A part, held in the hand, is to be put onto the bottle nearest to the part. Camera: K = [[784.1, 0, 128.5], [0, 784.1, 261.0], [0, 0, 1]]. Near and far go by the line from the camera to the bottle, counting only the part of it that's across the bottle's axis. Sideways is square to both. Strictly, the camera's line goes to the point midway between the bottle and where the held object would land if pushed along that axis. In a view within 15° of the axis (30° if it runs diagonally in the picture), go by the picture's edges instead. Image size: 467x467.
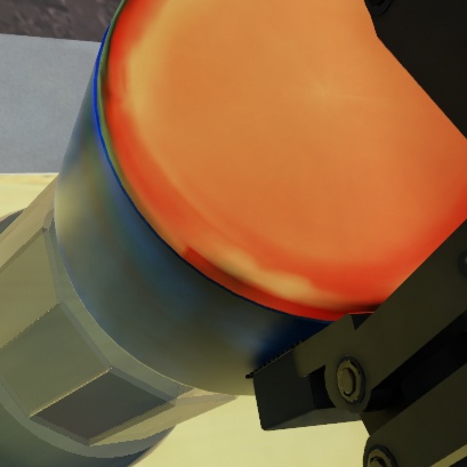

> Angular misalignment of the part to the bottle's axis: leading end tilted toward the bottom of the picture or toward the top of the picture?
down

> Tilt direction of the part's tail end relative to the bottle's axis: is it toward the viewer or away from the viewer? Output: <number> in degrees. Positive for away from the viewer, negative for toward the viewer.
-18

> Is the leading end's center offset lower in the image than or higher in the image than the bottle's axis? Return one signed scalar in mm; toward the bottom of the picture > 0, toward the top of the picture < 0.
-0.3

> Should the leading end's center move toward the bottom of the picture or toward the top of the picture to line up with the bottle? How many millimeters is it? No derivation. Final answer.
down, 0.3 mm

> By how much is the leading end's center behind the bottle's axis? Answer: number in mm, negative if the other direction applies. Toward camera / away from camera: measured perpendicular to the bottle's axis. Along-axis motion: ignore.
-0.1

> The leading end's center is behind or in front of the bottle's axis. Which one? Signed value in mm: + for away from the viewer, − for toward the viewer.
-0.1

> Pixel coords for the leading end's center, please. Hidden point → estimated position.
(227, 225)

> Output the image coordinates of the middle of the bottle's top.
(171, 266)

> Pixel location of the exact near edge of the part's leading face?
(97, 328)

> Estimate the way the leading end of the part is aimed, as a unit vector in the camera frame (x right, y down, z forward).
[-0.21, 0.39, 0.90]

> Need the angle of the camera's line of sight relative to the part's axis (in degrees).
32°

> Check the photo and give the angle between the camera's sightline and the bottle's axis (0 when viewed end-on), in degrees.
44°

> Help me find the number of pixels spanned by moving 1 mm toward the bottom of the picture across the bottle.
5.1

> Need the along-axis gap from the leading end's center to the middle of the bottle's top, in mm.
17.9 mm

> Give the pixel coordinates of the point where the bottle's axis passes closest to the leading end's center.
(228, 226)

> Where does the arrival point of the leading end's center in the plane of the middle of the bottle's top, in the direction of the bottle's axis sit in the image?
(170, 265)
